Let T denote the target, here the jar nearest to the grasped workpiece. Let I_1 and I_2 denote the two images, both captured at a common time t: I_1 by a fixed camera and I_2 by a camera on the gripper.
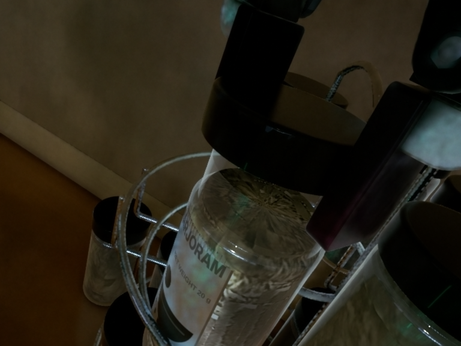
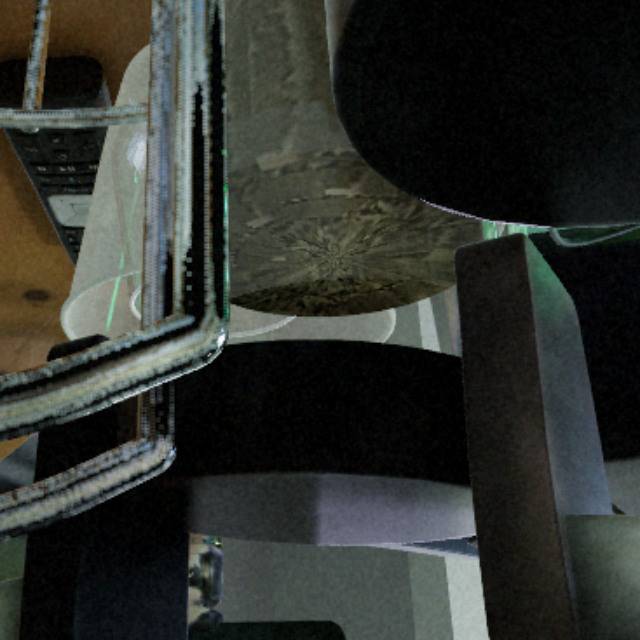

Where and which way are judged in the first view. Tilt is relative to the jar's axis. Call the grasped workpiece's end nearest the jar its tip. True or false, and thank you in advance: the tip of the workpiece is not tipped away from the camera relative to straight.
True
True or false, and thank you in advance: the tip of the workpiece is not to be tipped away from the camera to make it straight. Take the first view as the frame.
False
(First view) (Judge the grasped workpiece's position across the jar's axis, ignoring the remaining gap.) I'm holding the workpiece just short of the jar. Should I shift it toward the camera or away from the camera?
I should shift it toward the camera.
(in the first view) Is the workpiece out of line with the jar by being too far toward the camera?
No
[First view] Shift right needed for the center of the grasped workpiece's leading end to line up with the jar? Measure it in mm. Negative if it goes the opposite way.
2.8
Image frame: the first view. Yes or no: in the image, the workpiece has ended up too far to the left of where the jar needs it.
Yes
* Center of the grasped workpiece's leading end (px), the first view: (281, 148)
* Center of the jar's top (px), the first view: (264, 204)
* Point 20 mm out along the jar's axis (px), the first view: (292, 147)
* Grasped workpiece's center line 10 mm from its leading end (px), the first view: (294, 114)
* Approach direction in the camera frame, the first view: [-0.32, 0.80, 0.50]
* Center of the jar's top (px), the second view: (333, 258)
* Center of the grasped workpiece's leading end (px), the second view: (319, 404)
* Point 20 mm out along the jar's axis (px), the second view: (344, 418)
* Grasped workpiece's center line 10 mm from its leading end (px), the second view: (318, 493)
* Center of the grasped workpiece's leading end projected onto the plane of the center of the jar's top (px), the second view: (312, 265)
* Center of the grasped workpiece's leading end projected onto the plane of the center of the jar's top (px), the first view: (257, 197)
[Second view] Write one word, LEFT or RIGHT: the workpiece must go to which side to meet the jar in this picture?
RIGHT
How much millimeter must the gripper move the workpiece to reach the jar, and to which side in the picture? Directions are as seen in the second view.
2.7 mm to the right
